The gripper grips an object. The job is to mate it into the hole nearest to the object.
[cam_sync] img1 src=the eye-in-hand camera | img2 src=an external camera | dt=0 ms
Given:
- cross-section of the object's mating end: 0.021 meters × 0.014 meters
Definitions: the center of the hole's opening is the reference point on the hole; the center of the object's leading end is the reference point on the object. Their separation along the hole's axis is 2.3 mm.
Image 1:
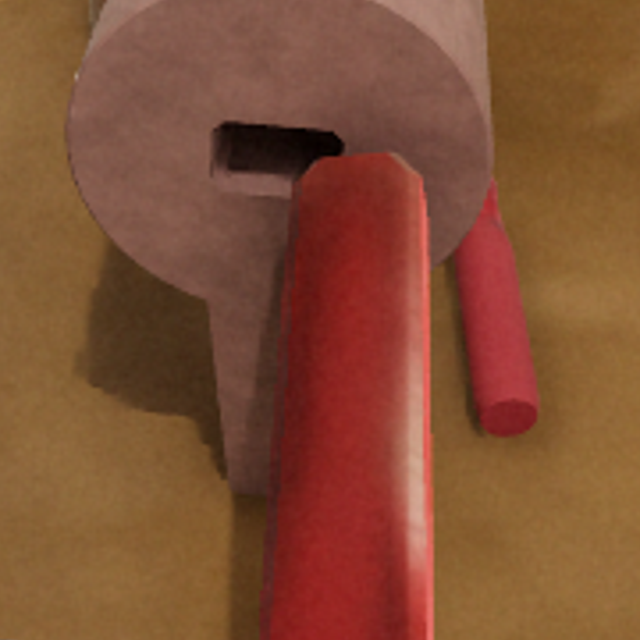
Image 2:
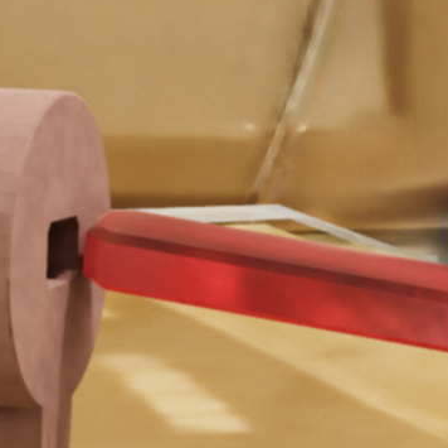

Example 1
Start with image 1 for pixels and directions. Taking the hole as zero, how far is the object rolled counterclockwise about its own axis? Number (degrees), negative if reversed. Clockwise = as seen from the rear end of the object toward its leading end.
12
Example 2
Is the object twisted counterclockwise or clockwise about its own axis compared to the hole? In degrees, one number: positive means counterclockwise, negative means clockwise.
12
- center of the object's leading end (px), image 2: [92, 244]
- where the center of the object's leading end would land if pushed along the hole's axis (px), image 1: [362, 167]
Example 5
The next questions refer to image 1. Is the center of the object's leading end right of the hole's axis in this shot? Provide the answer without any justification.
yes
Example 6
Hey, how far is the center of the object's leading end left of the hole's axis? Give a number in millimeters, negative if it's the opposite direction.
-14.2
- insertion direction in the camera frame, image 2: [-0.96, -0.05, 0.26]
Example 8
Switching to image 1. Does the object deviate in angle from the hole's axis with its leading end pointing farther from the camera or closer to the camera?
closer
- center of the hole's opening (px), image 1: [276, 161]
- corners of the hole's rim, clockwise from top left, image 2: [48, 223], [79, 214], [77, 279], [46, 290]
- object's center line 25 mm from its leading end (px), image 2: [197, 263]
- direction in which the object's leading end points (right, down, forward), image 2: [-0.96, -0.17, 0.24]
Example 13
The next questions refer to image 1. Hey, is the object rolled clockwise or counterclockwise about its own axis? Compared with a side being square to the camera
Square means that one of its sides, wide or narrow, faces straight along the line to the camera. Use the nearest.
counterclockwise
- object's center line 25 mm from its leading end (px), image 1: [356, 293]
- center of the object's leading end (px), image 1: [361, 176]
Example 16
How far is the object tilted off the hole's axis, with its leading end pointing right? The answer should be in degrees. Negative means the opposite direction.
-1
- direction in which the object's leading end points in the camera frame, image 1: [-0.01, -0.70, 0.71]
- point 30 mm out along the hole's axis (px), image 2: [191, 259]
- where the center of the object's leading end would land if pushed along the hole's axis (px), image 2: [82, 244]
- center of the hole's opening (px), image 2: [62, 251]
